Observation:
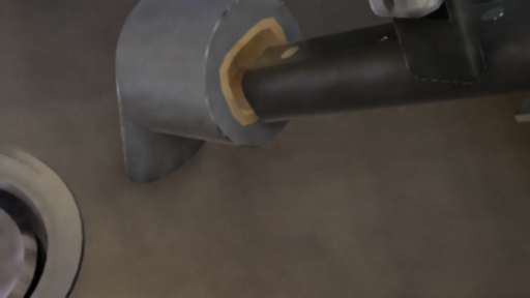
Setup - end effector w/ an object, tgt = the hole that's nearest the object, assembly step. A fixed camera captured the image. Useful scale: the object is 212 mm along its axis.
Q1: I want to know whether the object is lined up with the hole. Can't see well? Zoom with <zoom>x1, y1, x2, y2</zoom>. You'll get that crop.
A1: <zoom>180, 0, 460, 280</zoom>
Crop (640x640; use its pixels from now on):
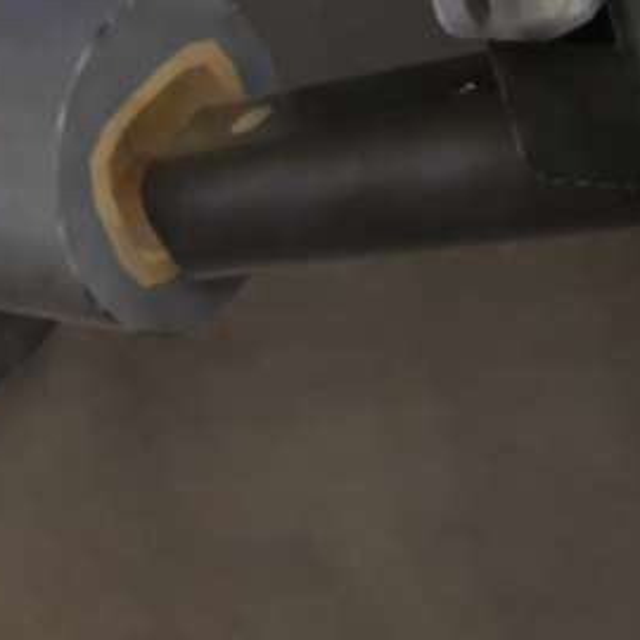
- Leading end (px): (205, 191)
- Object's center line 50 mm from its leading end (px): (451, 149)
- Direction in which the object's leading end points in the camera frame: [-0.66, 0.06, 0.75]
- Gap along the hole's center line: 4.6 mm
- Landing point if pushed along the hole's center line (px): (181, 188)
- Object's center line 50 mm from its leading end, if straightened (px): (483, 224)

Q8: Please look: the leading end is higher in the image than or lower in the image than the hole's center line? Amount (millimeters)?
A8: Lower, 3.9 mm

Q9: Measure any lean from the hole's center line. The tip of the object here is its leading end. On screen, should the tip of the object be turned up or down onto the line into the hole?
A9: up

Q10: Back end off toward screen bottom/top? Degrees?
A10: Toward screen top, 11°

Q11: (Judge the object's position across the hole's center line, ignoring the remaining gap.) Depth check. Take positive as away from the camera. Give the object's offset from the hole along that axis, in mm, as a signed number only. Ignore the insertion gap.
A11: +1.6

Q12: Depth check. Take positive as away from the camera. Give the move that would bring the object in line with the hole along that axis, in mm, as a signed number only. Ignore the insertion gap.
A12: -1.6

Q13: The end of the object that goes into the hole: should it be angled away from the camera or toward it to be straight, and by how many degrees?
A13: Toward the camera, 9°
